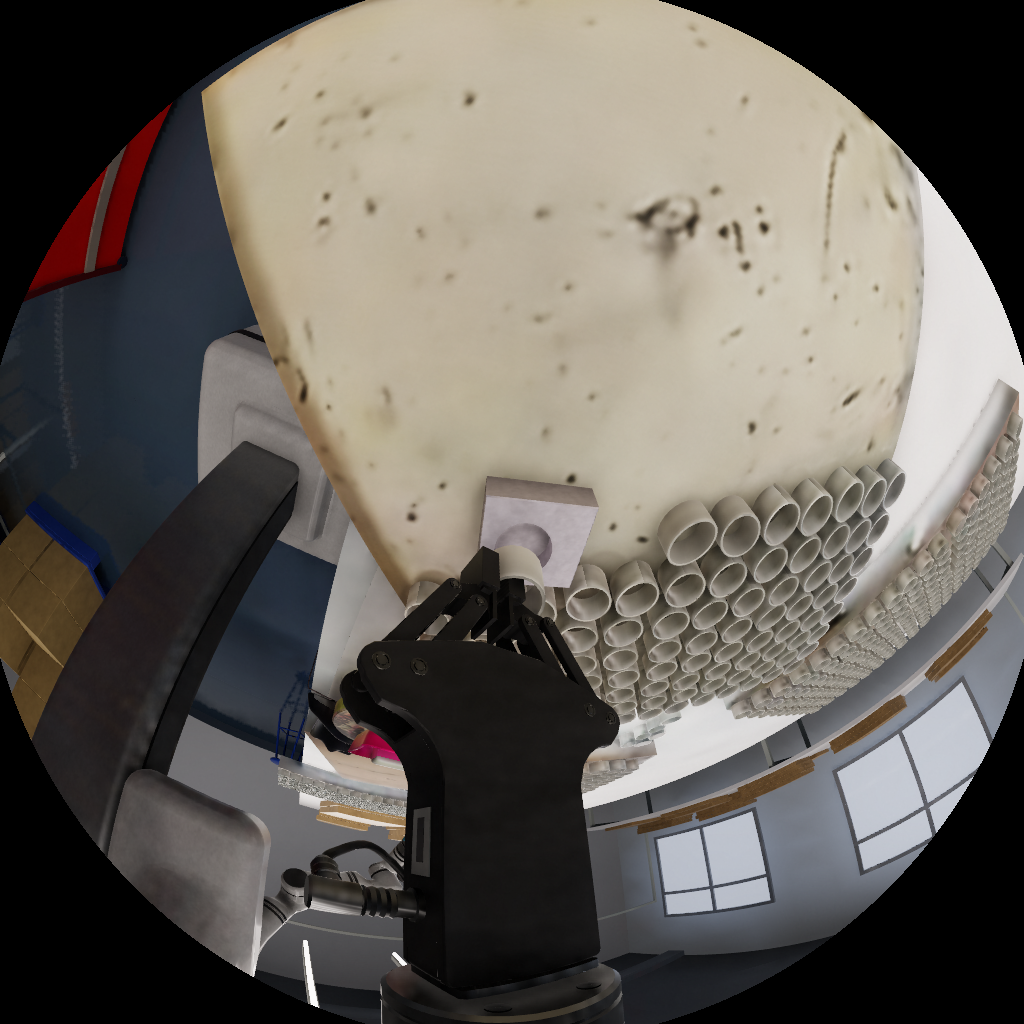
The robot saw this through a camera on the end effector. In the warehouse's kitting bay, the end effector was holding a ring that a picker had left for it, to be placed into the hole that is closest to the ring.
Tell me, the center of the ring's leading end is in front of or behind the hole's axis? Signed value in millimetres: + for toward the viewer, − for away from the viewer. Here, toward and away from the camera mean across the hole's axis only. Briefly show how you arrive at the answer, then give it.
Leading end at [510, 573], hole at [523, 551]
Gap along the axis ≈ 20.4 mm
Pushed straight in, it lands at [509, 543]
Its miss has a component of 8.7 px toward the viewer
Scale that way ≈ 1.49 px/mm
Offset = 8.7 / 1.49 = 5.8 mm
Final answer: 5.8
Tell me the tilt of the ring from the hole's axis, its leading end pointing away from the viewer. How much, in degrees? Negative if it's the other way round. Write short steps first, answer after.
If it were straight, the ring would be seen about 47° from end-on
It's seen about 46° from end-on
Its rear end leans 47 - 46 = 1° toward the viewer, so its leading end points away from the viewer
Final answer: 1
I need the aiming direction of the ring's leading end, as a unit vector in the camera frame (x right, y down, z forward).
[-0.03, -0.59, 0.81]
